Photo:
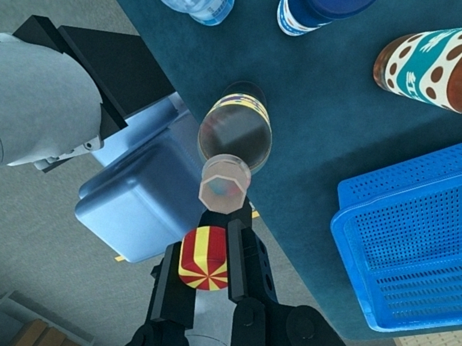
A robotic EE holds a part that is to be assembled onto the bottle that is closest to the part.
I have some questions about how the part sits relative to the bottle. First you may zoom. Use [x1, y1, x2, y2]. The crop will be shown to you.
[140, 140, 310, 310]
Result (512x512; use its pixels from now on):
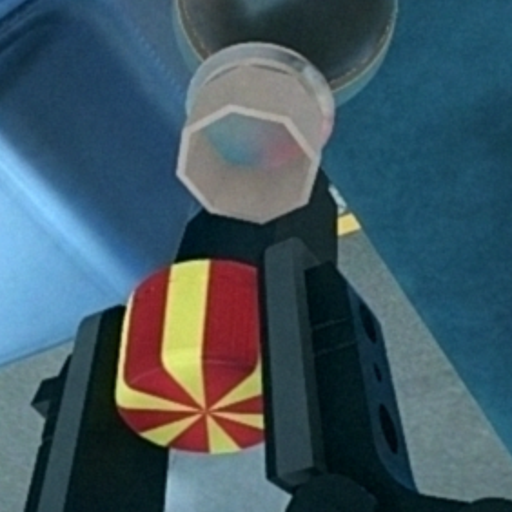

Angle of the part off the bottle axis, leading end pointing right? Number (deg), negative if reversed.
-6.9

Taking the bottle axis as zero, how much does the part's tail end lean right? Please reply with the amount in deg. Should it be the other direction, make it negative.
+6.9

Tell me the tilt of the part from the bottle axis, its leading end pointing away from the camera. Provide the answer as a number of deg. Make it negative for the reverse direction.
-2.6

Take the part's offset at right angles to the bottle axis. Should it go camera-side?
Yes.

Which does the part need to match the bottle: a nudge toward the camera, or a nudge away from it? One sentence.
It needs a nudge toward the camera.
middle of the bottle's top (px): (246, 167)
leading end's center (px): (214, 316)
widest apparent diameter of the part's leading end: 172 px
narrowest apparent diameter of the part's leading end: 108 px
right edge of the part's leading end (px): (298, 326)
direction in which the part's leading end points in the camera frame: [-0.01, -0.56, 0.83]
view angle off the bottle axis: 37.5°
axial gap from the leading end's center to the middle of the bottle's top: 11 mm
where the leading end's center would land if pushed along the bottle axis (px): (224, 273)
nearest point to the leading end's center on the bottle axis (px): (237, 207)
